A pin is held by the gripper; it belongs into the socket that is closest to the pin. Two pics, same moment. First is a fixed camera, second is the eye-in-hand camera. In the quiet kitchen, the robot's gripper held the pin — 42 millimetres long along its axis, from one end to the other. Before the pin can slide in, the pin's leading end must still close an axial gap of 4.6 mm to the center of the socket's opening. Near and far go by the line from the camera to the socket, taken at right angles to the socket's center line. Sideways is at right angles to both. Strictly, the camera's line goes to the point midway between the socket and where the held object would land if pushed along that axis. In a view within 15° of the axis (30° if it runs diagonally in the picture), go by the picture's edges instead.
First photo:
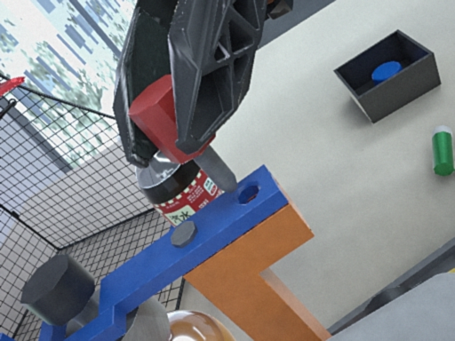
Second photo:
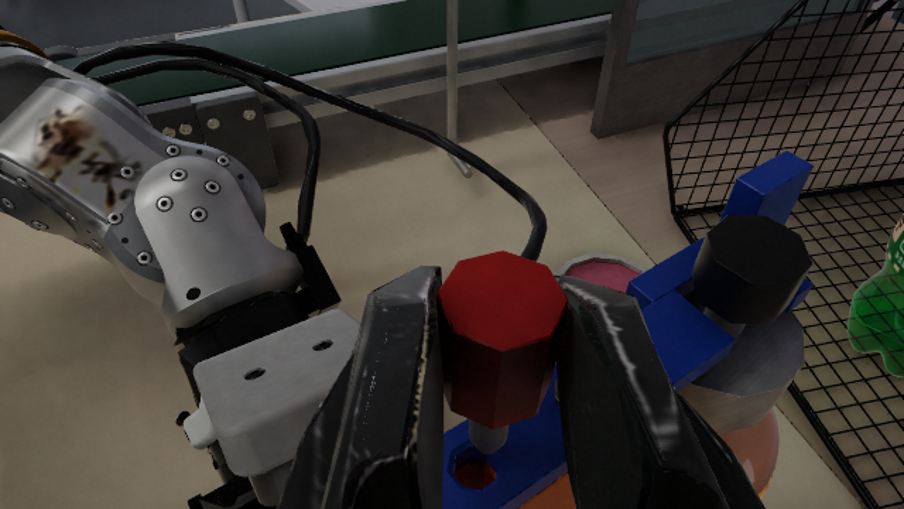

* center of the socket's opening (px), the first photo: (246, 192)
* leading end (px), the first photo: (233, 189)
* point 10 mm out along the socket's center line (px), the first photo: (230, 173)
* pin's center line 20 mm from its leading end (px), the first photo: (197, 147)
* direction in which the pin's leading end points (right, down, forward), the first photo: [0.56, 0.67, 0.49]
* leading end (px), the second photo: (486, 444)
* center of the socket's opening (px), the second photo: (475, 465)
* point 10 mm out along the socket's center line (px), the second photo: (477, 438)
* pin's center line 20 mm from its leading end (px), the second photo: (493, 384)
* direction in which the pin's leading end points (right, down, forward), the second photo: [-0.01, 0.70, 0.72]
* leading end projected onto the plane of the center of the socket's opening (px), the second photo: (485, 456)
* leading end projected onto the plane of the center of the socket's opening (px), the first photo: (240, 198)
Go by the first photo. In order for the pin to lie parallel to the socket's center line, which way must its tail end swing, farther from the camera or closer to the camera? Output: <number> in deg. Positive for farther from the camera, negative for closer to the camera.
-1
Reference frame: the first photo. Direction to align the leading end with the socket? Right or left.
right
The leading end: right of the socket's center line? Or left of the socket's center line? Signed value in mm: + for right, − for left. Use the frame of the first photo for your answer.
-2.7
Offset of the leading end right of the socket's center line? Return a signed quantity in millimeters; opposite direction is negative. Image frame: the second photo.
1.8
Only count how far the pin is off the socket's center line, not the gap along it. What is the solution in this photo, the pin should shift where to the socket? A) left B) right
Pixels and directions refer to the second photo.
A
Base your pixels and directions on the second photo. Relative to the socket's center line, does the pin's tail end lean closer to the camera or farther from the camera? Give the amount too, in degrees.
1° closer
